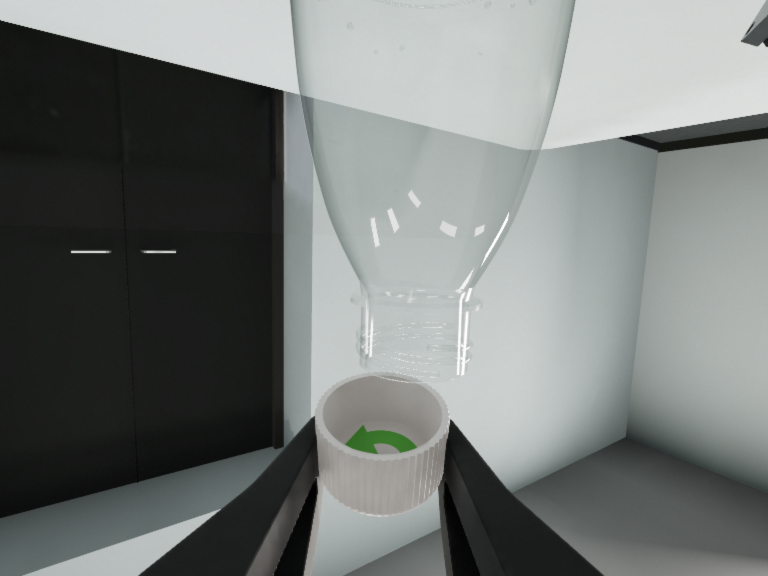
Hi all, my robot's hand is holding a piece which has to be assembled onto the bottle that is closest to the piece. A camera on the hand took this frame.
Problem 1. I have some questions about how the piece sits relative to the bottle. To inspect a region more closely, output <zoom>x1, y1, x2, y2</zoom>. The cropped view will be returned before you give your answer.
<zoom>220, 226, 570, 576</zoom>
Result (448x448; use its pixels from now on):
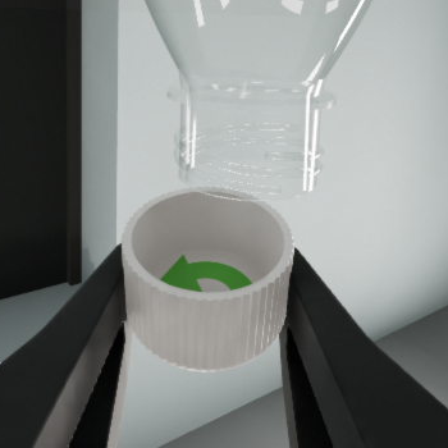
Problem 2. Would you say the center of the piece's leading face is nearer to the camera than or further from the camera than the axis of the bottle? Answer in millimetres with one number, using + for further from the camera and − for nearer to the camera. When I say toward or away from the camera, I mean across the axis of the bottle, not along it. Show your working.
Leading end at (208,234), bottle at (247,177)
Gap along the axis ≈ 8.4 mm
Pushed straight on, it lands at (209,191)
Its miss has a component of 15.3 px nearer to the camera
Scale that way ≈ 1.72 px/mm
Offset = 15.3 / 1.72 = 8.9 mm
Answer: -8.9
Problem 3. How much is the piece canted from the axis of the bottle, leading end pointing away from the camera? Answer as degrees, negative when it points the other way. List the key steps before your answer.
Leading end at (208,234)
10 mm back along its center line: (206,277)
If it were straight, that would be at (206,285)
The difference has a component of 6.9 px further from the camera
At about 2.74 px/mm, that's 6.9 / 2.74 = 2.5 mm
Its rear end leans asin(2.5 / 10) = 14° that way, so its leading end points nearer to the camera
Answer: -14
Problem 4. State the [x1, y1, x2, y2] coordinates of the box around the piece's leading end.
[121, 186, 293, 300]
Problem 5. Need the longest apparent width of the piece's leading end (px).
173 px
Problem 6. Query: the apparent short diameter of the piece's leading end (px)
114 px
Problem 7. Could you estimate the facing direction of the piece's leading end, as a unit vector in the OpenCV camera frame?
[0.02, -0.93, -0.37]
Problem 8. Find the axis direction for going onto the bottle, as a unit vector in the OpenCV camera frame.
[0.03, -0.99, -0.13]
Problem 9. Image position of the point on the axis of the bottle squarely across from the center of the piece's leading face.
(245,217)
